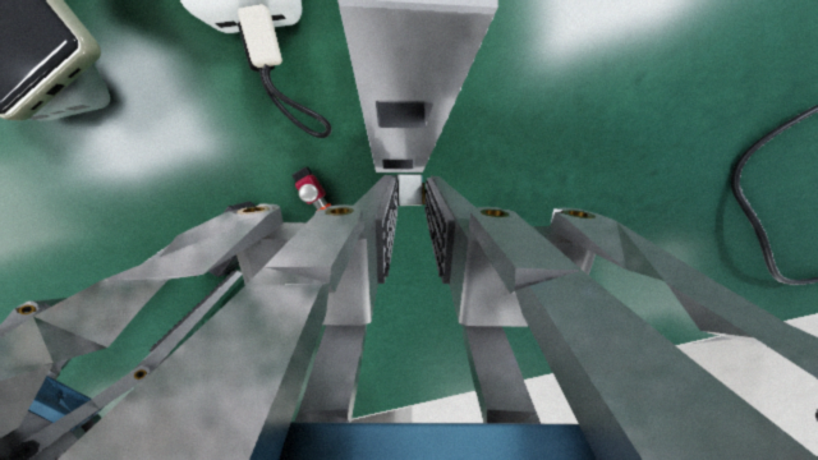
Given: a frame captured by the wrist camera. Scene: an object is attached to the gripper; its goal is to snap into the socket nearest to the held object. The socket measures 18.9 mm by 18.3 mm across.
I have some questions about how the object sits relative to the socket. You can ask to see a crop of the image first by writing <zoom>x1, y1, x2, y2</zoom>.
<zoom>350, 130, 480, 260</zoom>
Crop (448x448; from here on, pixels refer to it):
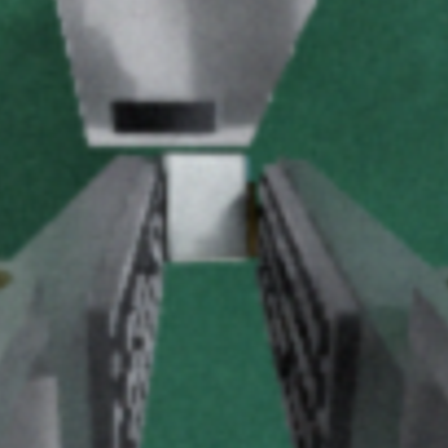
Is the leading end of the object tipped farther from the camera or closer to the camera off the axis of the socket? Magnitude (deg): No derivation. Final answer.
closer, 10°
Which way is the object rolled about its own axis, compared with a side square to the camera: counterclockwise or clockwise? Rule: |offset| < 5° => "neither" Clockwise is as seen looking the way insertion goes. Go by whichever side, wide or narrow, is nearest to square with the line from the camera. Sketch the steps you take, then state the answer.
Across its leading end, its midline runs from [147, 155] to [235, 156]
Square to the camera, that would run from [143, 157] to [241, 154]
So it's rolled about 24° clockwise
Answer: clockwise
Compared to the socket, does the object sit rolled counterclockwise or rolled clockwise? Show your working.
Across its leading end, its midline runs from [147, 155] to [235, 156]
Matched to the socket, that would run from [143, 157] to [240, 155]
So it's rolled about 20° clockwise
Answer: clockwise
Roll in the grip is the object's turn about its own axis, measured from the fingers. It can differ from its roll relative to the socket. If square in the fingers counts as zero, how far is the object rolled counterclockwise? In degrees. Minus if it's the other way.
-25
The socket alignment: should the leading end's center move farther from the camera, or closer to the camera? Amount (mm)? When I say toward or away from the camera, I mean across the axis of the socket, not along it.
Can't tell exactly from this view: somewhere between 6.0 mm closer and 4.0 mm farther. I'd look again from closer, or from another side.
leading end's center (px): [192, 156]
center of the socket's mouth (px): [166, 119]
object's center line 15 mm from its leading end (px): [195, 247]
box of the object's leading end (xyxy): [130, 150, 258, 161]
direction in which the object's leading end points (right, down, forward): [-0.03, -0.99, -0.13]
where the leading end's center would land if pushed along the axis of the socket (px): [191, 113]
